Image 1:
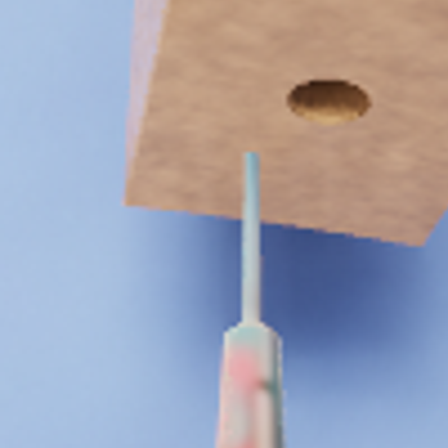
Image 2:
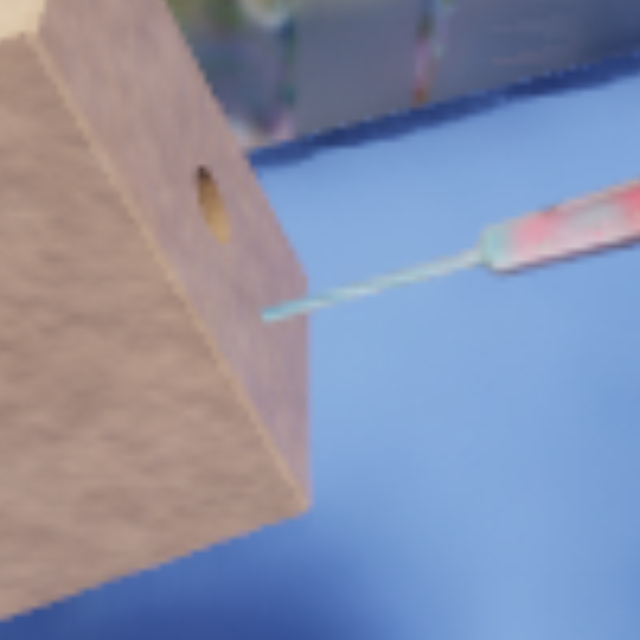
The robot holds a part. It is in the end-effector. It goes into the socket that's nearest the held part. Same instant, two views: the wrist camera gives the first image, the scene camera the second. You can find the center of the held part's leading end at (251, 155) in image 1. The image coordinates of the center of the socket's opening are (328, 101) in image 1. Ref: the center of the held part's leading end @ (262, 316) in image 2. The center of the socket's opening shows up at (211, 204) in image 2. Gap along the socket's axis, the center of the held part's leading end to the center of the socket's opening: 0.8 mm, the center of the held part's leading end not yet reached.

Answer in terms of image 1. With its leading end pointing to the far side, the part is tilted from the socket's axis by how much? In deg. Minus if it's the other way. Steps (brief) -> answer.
If it were straight, the part would be seen about 53° from end-on
It's seen about 58° from end-on
Its rear end leans 58 - 53 = 5° to the far side, so its leading end points to the near side
Final answer: -5
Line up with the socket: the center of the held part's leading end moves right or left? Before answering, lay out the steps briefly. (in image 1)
Leading end at (251, 155), socket at (328, 101)
Gap along the axis ≈ 0.8 mm
Pushed straight in, it lands at (251, 149)
Its miss has a component of 77.8 px left
Scale that way ≈ 11.42 px/mm
Offset = 77.8 / 11.42 = 6.8 mm
Final answer: Right
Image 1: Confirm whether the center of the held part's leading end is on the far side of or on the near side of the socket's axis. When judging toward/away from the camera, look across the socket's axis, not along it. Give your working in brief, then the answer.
Image 1: leading end at (251, 155), socket at (328, 101)
Image 2: leading end at (262, 316), socket at (211, 204)
Let g be the gap along the axis, d the offset away from image 1's camera, and s the offset to the right in image 1
s ≈ -6.8 mm
In image 1 it looks 5.2 mm out along the axis: 0.77 g + 0.64 d + 0.02 s = 5.2
In image 2 it looks 10.1 mm across the axis (down is positive): 0.7 d - 0.71 s = 10.1
Solving: g = 0.7 mm, d = 7.5 mm
Final answer: Far side
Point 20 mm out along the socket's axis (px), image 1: (333, 285)
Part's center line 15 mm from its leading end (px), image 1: (252, 293)
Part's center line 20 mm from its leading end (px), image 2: (499, 250)
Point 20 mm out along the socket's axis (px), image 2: (445, 127)
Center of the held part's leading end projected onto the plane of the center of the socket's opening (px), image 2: (253, 319)
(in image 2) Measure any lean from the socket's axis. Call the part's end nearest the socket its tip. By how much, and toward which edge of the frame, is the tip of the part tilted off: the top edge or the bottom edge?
3° toward the top edge
